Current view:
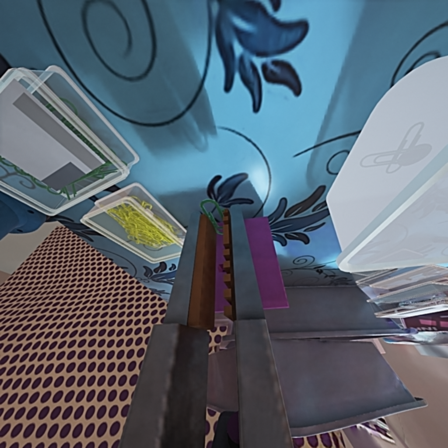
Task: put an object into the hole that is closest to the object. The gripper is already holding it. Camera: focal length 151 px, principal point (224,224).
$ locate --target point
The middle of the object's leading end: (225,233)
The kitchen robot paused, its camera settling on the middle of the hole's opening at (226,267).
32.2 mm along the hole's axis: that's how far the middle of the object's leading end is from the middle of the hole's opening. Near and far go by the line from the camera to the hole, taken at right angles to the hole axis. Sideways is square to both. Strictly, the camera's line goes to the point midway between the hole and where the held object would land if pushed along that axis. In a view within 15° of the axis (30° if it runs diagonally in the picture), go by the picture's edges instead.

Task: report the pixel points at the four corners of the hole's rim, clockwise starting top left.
(217,264), (235,262), (236,270), (217,272)

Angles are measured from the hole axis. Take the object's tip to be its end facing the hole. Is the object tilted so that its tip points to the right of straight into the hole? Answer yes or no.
yes

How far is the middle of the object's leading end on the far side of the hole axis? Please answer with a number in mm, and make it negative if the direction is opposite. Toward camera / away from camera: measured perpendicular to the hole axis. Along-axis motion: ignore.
7

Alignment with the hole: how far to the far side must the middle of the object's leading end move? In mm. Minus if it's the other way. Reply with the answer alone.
-7

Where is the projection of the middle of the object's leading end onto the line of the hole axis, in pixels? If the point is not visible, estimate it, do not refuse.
(217,252)

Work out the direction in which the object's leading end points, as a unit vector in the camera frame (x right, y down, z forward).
[0.21, 0.46, 0.86]

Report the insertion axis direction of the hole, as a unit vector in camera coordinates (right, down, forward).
[0.16, 0.48, 0.86]

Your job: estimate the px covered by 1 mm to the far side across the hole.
1.5

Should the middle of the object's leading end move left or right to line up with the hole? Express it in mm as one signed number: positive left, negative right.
7
